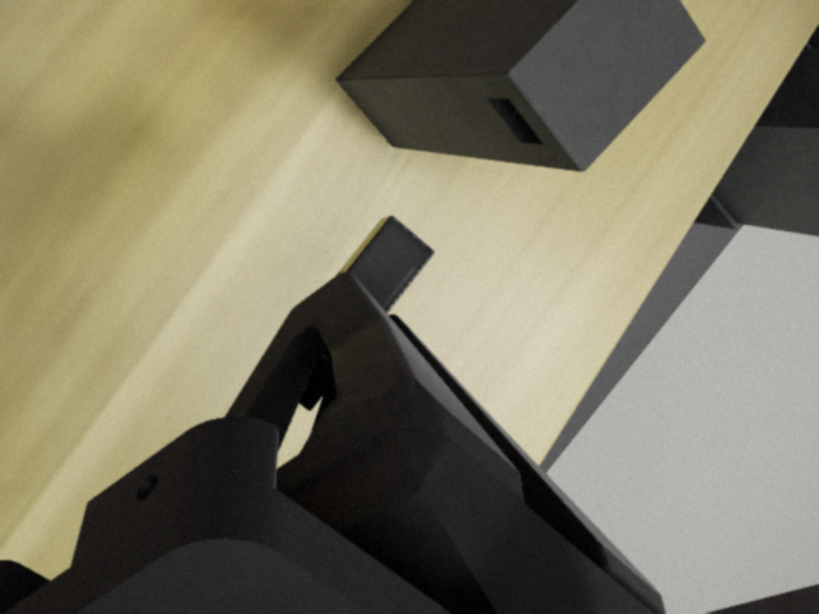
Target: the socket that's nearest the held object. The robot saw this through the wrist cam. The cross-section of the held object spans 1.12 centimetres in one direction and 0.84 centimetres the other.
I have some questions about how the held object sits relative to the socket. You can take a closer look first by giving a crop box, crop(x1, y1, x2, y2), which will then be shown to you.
crop(320, 0, 610, 290)
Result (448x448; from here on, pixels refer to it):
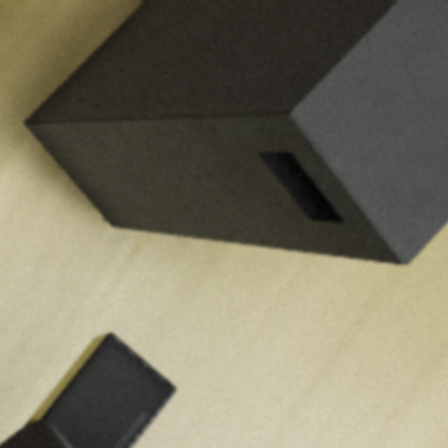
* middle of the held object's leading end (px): [136, 361]
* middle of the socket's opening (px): [300, 187]
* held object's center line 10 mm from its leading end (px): [88, 423]
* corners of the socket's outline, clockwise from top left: [256, 152], [290, 152], [345, 223], [309, 219]
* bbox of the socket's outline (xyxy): [256, 152, 345, 223]
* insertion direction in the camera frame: [0.68, -0.72, 0.14]
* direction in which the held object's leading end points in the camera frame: [0.61, -0.78, 0.14]
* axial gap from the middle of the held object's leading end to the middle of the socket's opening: 30 mm
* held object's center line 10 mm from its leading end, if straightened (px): [82, 418]
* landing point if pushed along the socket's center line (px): [297, 193]

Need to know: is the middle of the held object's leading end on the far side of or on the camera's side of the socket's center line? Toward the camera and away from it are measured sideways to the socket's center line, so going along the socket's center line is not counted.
far side

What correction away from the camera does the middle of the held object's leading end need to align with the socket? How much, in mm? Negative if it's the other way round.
-3

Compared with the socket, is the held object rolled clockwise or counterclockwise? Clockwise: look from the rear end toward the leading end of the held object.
counterclockwise

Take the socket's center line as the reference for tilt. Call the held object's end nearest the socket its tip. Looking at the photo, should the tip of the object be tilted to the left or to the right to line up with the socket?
To the right.

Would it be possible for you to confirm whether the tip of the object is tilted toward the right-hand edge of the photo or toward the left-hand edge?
It is tilted toward the left-hand edge.

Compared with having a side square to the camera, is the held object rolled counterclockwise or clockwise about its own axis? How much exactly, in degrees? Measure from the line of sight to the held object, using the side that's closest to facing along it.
9.6° clockwise
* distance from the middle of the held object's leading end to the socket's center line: 3 mm
